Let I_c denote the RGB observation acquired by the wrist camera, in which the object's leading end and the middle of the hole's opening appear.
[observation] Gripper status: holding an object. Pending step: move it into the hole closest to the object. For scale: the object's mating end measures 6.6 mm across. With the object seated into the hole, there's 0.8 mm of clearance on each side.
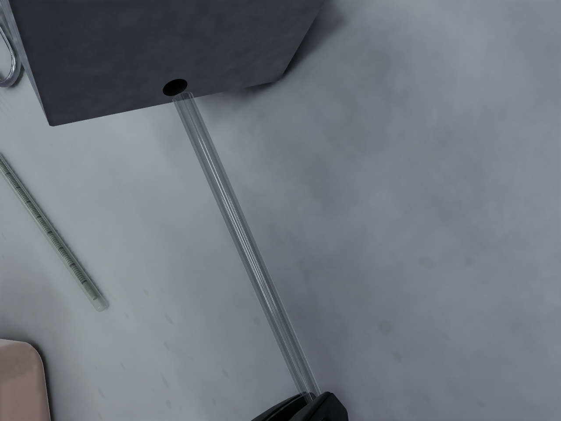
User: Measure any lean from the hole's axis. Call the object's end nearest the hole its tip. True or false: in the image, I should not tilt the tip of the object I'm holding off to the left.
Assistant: False
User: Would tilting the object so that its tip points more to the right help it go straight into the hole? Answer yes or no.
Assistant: no
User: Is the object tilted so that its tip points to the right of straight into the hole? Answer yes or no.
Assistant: yes
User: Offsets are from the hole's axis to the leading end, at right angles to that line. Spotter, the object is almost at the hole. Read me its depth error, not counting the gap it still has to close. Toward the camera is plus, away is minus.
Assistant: -2 mm
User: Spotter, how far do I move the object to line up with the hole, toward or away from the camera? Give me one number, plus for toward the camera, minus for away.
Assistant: +2 mm
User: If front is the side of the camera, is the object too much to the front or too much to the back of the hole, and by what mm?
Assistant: Too much to the back, 2 mm.
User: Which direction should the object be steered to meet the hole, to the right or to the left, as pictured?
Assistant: It should be steered to the left.
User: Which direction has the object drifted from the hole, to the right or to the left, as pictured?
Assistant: It has drifted to the right.
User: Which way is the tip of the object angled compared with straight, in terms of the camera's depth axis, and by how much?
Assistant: Toward the camera, 8°
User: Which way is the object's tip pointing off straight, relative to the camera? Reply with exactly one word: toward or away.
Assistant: toward
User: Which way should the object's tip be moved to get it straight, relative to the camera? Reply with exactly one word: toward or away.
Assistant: away
